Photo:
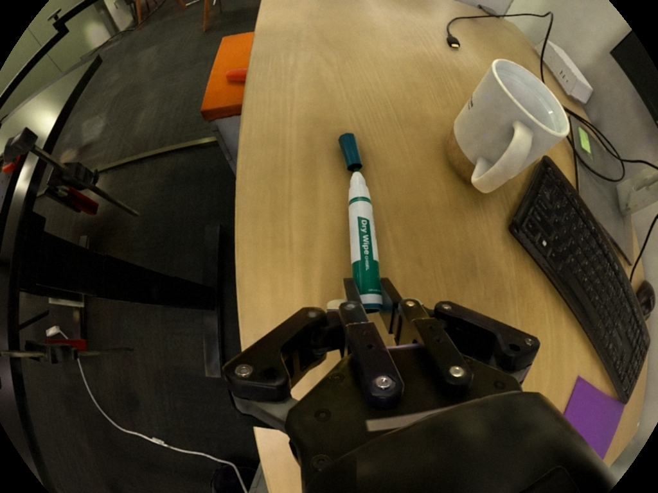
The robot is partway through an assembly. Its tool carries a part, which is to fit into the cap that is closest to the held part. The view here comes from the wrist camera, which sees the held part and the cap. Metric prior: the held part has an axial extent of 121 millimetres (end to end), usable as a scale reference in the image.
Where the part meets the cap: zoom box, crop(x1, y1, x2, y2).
crop(320, 120, 420, 220)
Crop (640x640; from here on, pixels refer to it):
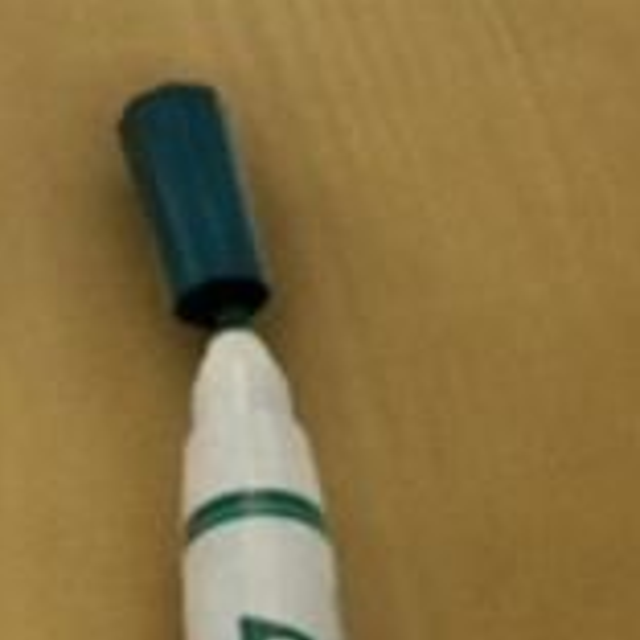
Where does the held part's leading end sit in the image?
[230, 310]
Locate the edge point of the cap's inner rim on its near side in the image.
[215, 279]
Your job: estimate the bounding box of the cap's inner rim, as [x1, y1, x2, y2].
[176, 277, 266, 326]
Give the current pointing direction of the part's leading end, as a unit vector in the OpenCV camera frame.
[-0.01, -0.90, 0.45]
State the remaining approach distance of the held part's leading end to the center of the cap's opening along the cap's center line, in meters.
0.007 m
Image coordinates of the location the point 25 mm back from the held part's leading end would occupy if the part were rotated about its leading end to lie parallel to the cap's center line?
[272, 473]
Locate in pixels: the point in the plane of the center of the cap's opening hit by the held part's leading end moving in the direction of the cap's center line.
[218, 265]
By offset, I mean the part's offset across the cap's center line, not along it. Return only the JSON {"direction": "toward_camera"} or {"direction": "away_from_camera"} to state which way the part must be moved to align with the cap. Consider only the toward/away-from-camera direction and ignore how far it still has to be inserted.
{"direction": "away_from_camera"}
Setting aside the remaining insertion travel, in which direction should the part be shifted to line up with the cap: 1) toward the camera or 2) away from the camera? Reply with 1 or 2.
2
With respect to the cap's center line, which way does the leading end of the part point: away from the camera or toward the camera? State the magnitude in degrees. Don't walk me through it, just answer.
13 degrees away
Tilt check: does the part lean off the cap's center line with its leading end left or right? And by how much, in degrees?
6 degrees right
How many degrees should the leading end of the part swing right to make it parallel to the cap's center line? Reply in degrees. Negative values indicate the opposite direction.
-6
